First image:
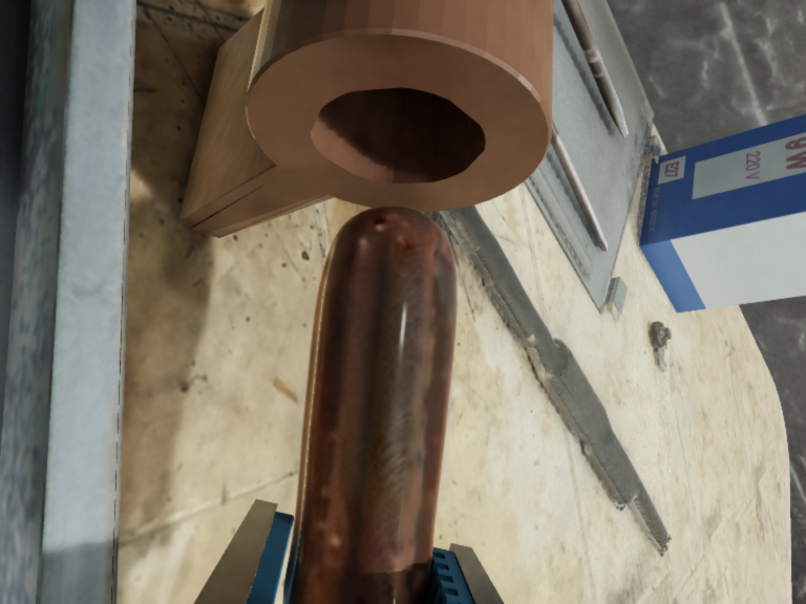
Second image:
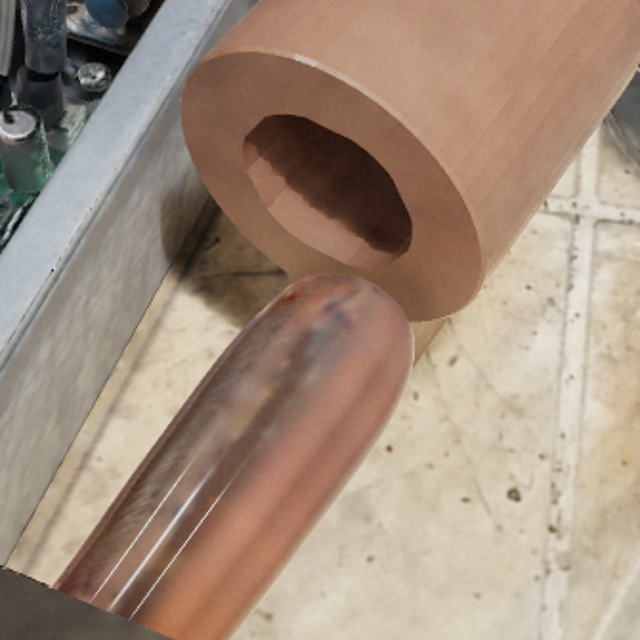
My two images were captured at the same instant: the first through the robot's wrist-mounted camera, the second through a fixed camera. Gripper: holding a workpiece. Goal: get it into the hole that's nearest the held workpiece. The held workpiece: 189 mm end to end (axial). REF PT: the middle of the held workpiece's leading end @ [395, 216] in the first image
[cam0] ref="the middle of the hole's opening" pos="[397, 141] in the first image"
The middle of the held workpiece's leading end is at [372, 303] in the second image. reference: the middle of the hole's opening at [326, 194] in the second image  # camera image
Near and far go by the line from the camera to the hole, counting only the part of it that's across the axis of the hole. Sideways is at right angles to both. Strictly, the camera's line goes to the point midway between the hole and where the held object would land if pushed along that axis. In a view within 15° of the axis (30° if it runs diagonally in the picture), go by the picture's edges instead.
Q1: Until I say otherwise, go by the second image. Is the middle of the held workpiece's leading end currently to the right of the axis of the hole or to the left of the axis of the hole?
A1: Right

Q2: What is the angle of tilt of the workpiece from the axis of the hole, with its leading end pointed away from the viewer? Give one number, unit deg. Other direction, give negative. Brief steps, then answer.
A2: If it were straight, the workpiece would be seen about 60° from end-on
It's seen about 61° from end-on
Its back end leans 61 - 60 = 1° away from the viewer, so its leading end points toward the viewer
Answer: -1

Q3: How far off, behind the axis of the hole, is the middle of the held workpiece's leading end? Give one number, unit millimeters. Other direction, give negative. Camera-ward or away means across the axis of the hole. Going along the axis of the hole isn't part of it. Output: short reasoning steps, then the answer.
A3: The second image: leading end at [372, 303], hole at [326, 194]
The first image: leading end at [395, 216], hole at [397, 141]
Let g be the gap along the axis, d the offset away from the second image's camera, and s the offset to the right in the second image
s ≈ 14.6 mm
In the second image it looks 7.7 mm out along the axis: 0.85 g + 0.53 d - 0.02 s = 7.7
In the first image it looks 1.2 mm across the axis (right is positive): -0.91 d + 0.41 s = 1.2
Solving: g = 6.1 mm, d = 5.3 mm
Answer: +5.3
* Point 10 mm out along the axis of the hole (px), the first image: [391, 194]
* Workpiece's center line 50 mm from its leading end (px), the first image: [366, 493]
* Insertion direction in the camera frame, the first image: [0.09, -0.94, 0.34]
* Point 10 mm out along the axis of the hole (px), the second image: [286, 242]
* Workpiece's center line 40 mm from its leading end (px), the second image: [206, 526]
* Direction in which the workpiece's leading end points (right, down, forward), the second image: [0.48, -0.66, 0.58]
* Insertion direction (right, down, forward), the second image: [0.49, -0.65, 0.59]
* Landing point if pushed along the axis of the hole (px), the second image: [395, 274]
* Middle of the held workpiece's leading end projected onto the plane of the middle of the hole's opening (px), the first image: [398, 188]
